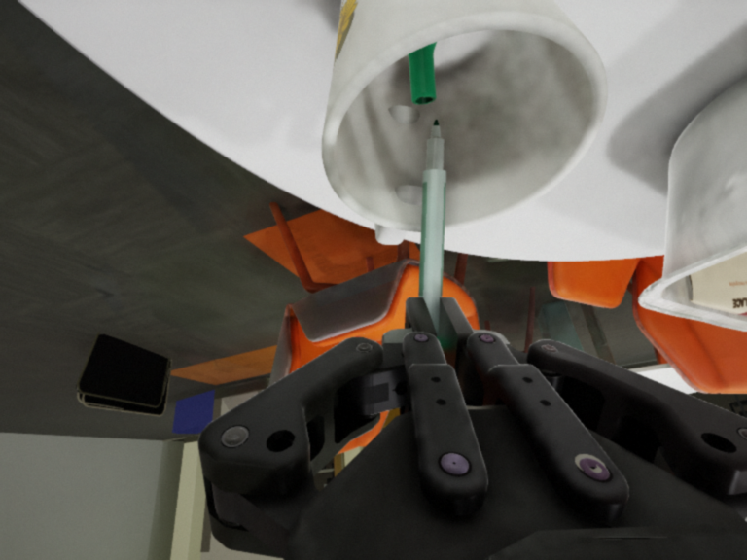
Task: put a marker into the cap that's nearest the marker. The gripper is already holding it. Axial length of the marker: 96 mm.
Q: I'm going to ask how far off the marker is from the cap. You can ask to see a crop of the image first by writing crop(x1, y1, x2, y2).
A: crop(350, 60, 500, 210)
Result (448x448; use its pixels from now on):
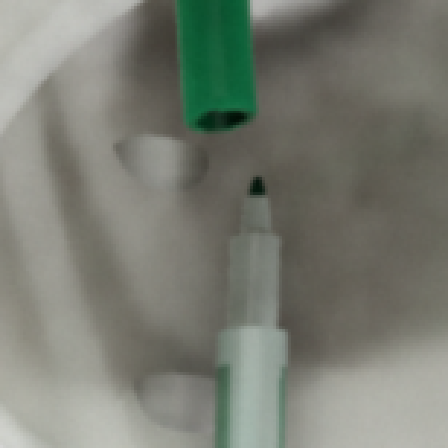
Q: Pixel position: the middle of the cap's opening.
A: (221, 120)
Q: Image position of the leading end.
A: (257, 176)
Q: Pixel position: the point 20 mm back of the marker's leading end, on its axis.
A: (252, 322)
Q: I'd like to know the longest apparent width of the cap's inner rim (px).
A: 52
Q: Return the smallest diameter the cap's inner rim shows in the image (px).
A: 17
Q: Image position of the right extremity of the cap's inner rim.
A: (247, 116)
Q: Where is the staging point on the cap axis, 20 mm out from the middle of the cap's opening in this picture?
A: (232, 266)
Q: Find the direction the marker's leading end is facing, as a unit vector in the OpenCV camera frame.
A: [0.02, -1.00, -0.09]
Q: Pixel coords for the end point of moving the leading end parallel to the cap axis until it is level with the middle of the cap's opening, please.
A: (253, 116)
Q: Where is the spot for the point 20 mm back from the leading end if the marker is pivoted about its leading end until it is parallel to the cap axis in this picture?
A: (268, 322)
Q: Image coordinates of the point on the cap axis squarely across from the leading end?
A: (225, 180)
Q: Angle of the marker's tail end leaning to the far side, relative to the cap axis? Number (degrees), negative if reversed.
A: -1
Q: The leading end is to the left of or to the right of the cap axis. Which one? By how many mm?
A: 4.4 mm right
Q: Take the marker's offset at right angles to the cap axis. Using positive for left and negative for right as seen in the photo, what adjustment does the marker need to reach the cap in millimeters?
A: +4.4 mm
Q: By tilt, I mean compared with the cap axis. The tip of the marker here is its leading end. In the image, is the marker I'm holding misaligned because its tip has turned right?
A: Yes
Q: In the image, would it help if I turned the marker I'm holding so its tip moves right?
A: No
